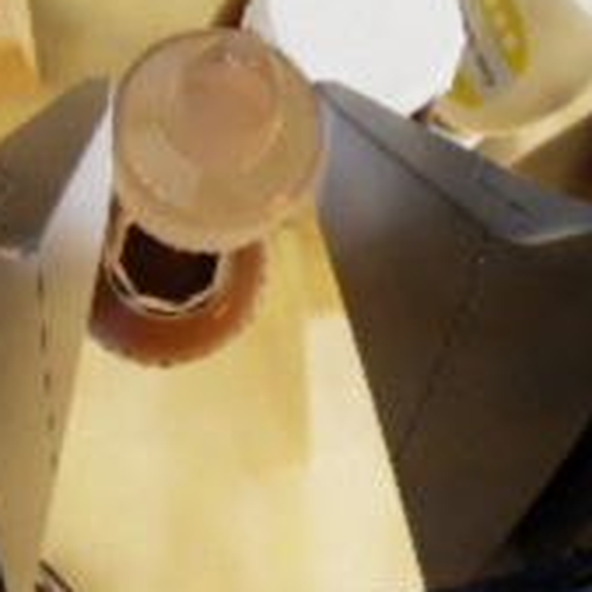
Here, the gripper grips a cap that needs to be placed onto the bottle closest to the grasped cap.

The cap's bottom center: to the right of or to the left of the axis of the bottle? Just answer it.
right
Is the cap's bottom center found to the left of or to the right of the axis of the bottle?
right
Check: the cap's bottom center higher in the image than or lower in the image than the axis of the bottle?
higher
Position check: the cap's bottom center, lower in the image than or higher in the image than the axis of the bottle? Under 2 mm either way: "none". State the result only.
higher
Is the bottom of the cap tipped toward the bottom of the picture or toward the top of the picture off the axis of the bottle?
down
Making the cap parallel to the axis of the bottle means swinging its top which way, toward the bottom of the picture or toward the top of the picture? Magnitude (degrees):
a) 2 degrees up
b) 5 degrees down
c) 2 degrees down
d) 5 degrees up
b
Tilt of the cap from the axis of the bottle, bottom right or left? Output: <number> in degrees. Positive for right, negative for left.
-1
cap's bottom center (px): (206, 158)
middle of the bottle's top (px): (173, 249)
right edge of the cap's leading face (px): (302, 157)
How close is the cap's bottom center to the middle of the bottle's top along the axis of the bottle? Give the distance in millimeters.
Hard to tell when looking along the axis: roughly 18 to 33 mm. A look from the side would settle it.
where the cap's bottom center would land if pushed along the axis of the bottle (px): (192, 193)
